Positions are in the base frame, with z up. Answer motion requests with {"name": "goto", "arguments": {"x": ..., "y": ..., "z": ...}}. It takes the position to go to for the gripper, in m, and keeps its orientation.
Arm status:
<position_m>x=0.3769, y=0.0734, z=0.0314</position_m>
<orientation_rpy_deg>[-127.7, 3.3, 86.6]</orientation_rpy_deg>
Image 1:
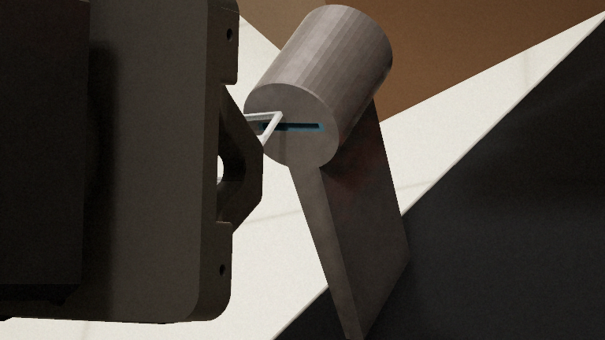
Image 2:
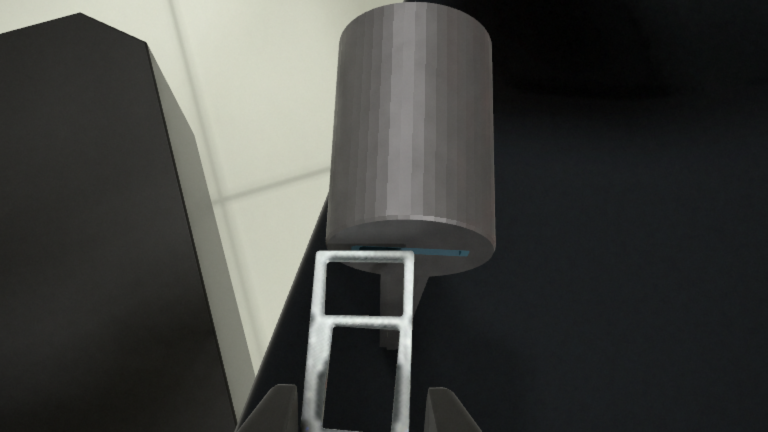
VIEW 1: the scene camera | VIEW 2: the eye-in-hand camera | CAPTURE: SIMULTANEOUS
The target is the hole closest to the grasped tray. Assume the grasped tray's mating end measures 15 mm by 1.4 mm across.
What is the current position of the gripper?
x=0.3769, y=0.0734, z=0.0314
